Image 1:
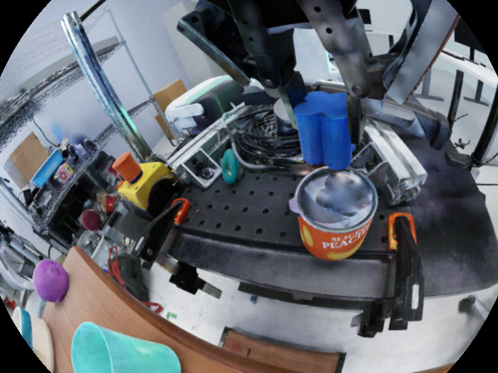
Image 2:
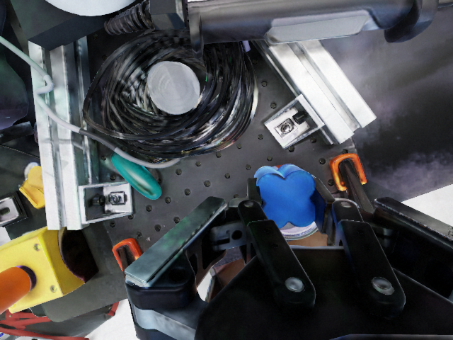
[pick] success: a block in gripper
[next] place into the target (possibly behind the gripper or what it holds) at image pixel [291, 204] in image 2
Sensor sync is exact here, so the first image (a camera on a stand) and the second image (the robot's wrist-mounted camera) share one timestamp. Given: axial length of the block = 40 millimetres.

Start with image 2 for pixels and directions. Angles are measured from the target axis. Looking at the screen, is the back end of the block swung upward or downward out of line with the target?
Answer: downward

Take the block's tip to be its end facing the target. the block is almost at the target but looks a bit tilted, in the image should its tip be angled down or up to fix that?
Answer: its tip should be angled down.

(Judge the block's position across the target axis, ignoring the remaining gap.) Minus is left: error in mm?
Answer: -14.4 mm

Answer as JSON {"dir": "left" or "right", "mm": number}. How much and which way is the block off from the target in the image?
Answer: {"dir": "left", "mm": 14.4}

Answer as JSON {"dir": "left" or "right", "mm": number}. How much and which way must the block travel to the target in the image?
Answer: {"dir": "right", "mm": 14.4}

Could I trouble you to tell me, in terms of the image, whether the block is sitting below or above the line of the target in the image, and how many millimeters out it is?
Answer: Above, 19.1 mm
